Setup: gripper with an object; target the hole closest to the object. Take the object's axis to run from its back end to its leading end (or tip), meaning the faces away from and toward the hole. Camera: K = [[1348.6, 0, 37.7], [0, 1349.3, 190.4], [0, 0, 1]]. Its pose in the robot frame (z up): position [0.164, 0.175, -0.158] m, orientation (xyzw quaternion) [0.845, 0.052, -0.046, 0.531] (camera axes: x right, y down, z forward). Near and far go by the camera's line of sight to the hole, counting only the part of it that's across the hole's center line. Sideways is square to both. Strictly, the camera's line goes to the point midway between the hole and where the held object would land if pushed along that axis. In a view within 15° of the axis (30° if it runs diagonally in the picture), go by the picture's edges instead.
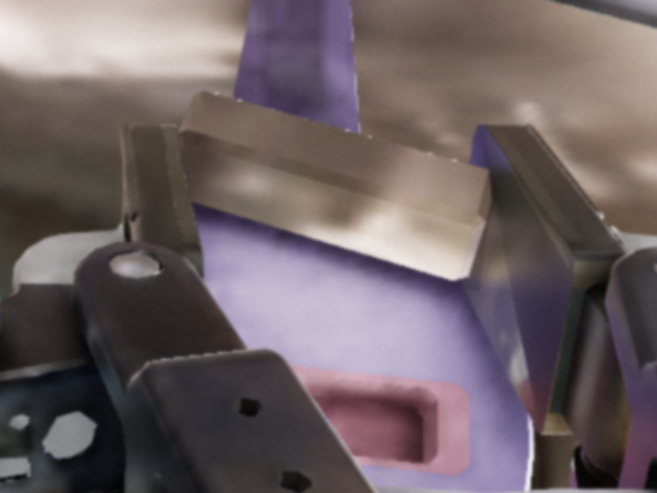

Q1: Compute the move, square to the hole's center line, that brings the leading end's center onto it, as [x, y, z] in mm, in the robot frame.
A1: [-4.2, -0.4, 25.2]
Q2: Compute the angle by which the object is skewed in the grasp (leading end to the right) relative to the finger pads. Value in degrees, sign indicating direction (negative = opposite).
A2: 2
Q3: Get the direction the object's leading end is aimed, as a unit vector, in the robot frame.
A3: [0.11, -0.98, 0.16]
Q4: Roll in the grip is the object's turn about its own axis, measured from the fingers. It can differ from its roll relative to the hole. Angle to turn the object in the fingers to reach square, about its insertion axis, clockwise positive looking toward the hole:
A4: -21°
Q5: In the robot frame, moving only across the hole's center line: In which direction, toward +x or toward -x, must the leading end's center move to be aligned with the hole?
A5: -x
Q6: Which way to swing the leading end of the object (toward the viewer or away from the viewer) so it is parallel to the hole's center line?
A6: Away
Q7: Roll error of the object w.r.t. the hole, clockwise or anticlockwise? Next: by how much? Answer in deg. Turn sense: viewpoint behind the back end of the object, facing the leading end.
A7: Clockwise, 14°
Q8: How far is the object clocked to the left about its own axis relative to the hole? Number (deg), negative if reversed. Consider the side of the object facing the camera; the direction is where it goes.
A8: 14
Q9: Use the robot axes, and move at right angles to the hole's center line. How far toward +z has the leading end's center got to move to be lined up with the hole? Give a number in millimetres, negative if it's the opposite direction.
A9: 25.2
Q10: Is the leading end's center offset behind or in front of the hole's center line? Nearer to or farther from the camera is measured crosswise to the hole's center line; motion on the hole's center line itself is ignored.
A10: Behind
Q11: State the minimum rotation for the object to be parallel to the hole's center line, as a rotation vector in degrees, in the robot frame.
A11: [9, 1, -1]
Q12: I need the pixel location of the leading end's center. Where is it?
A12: (323, 217)
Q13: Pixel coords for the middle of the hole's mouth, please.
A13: (277, 408)
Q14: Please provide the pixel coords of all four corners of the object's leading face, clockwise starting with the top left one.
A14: (194, 151), (478, 233), (464, 289), (173, 201)
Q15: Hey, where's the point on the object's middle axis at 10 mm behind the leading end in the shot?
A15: (334, 171)
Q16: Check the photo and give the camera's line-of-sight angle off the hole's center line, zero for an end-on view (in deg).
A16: 18°
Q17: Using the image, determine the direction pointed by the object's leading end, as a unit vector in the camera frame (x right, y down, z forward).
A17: [0.04, 0.58, 0.81]
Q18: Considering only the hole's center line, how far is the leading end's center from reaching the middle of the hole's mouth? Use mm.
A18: 3.6 mm
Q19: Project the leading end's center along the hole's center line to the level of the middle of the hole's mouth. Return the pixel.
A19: (320, 228)
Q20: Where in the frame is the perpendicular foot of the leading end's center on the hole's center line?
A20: (280, 399)
